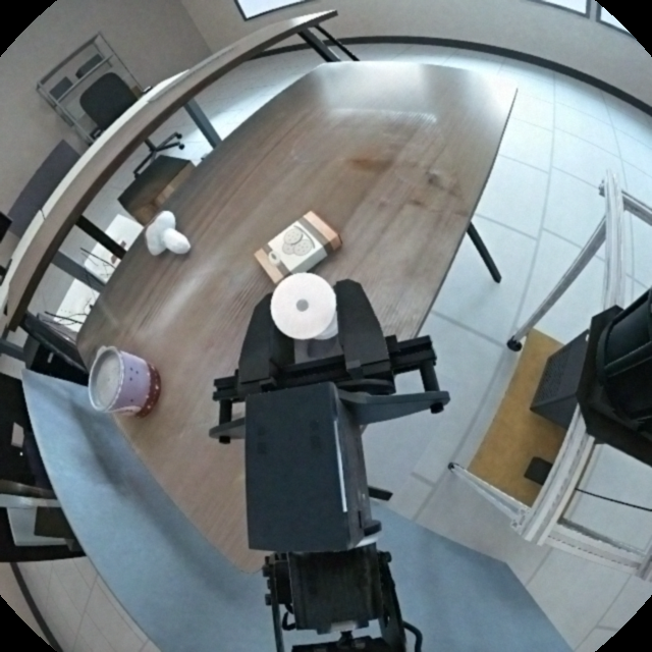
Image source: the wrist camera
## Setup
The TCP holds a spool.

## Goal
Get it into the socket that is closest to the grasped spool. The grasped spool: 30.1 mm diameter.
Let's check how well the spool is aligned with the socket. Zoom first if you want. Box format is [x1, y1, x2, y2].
[220, 220, 400, 400]
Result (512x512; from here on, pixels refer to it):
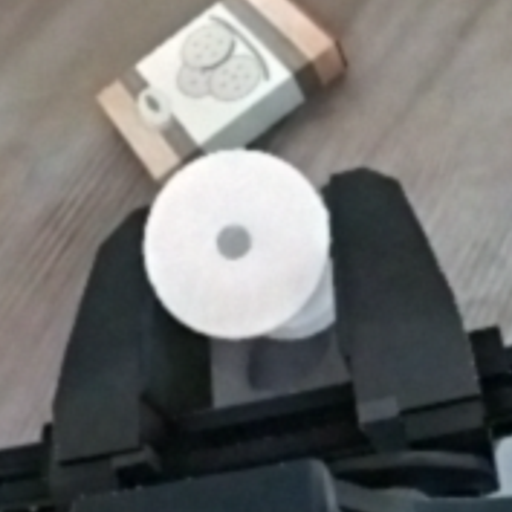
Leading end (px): (287, 268)
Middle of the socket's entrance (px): (268, 323)
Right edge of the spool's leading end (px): (357, 261)
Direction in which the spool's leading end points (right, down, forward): [0.16, 0.04, 0.99]
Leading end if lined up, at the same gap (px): (253, 307)
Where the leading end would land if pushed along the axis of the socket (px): (300, 286)
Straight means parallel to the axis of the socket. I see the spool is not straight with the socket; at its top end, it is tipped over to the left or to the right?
It is tipped to the right.
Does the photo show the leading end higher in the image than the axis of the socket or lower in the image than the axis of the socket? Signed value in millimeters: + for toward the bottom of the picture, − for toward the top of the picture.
-8.2
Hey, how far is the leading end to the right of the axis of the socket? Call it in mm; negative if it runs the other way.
+7.4
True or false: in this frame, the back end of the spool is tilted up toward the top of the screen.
False
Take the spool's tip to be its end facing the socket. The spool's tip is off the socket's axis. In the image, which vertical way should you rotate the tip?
Down
